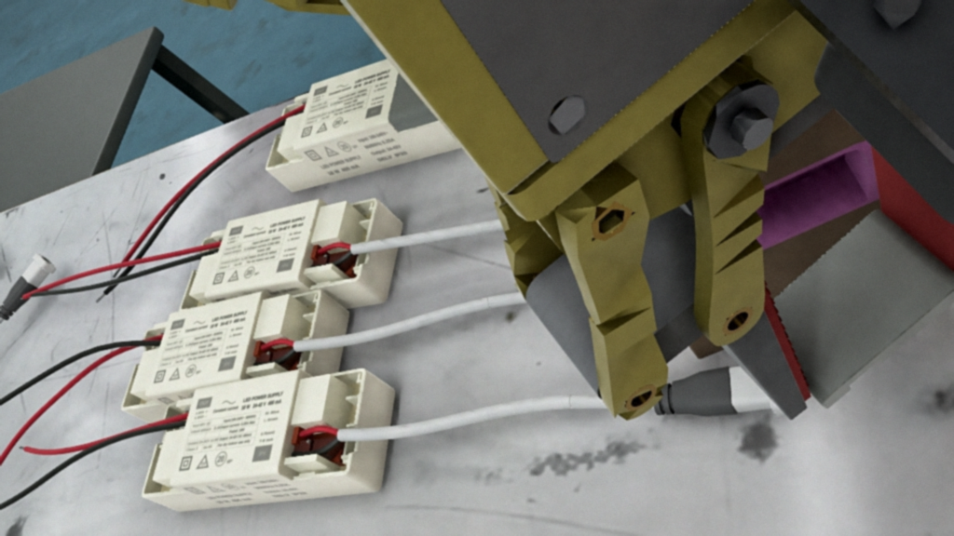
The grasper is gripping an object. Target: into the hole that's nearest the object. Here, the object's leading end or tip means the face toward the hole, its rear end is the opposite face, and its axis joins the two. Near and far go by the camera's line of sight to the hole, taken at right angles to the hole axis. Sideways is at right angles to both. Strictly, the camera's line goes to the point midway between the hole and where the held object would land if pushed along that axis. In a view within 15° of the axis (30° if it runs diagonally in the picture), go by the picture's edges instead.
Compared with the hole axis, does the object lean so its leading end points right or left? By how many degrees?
Left, 19°
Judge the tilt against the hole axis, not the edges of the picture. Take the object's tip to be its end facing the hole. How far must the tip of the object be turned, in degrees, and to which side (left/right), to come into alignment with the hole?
19 degrees, right
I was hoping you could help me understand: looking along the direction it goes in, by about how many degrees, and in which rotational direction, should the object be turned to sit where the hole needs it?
6° clockwise
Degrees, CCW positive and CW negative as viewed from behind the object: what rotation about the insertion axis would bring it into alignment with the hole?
-6°
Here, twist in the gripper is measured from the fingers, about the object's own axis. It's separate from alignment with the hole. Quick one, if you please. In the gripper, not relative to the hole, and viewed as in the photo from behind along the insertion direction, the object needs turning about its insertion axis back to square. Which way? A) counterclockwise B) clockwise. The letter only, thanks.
B
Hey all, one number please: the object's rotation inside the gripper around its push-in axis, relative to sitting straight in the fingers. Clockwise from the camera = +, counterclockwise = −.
-9°
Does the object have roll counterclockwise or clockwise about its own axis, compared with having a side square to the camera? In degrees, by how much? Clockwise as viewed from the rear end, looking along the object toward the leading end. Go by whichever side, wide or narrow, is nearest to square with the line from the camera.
Clockwise, 4°
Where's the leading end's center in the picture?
(817, 276)
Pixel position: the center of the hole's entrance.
(783, 210)
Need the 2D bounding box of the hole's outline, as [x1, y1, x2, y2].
[693, 150, 869, 264]
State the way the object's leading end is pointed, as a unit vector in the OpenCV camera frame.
[-0.50, -0.67, 0.55]
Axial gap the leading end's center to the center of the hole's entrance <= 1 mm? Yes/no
No
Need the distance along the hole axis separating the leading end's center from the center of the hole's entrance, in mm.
22.0 mm
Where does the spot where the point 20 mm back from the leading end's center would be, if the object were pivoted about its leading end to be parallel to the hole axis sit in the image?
(851, 345)
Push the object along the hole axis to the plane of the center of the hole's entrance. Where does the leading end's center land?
(783, 209)
